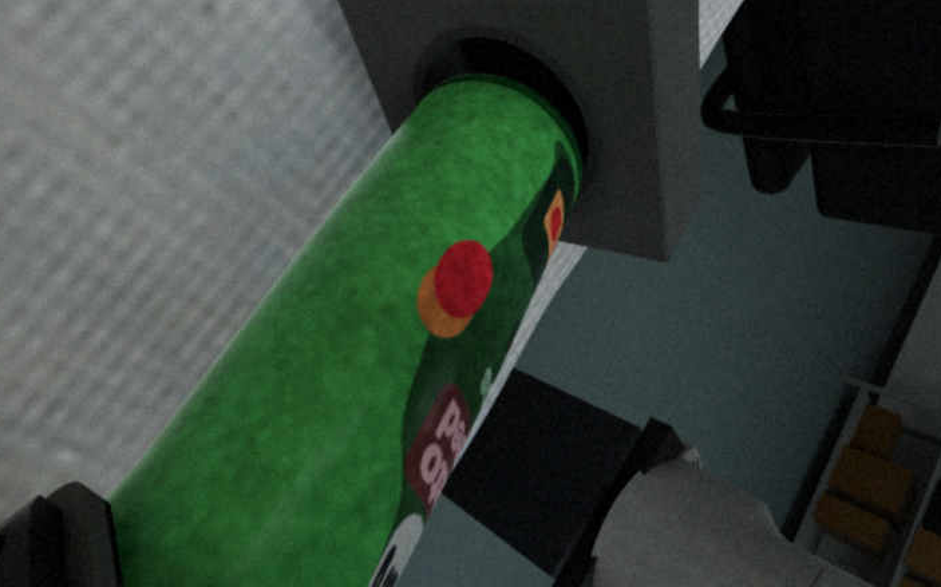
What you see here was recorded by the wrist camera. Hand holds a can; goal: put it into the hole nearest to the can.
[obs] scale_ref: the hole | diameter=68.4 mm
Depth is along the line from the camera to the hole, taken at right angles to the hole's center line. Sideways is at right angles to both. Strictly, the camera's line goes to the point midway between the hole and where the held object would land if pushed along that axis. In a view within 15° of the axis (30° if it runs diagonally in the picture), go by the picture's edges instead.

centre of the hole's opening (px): (501, 126)
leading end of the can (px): (495, 156)
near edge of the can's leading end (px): (545, 96)
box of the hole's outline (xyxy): [423, 37, 588, 200]
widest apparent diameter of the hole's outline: 190 px
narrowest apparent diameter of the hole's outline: 133 px
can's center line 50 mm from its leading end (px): (439, 246)
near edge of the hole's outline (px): (549, 67)
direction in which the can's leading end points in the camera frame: [0.38, -0.68, 0.63]
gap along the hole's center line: 5.8 mm
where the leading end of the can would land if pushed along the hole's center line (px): (503, 147)
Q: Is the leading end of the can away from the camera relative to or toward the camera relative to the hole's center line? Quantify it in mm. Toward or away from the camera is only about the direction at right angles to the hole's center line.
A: away, 8.0 mm
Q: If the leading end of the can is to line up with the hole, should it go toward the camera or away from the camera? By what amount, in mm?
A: toward, 8.0 mm
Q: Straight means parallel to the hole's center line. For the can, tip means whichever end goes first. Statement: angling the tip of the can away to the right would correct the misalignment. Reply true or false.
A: true
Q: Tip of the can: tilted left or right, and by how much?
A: Left by 5°
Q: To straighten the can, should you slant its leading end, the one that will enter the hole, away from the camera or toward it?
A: toward
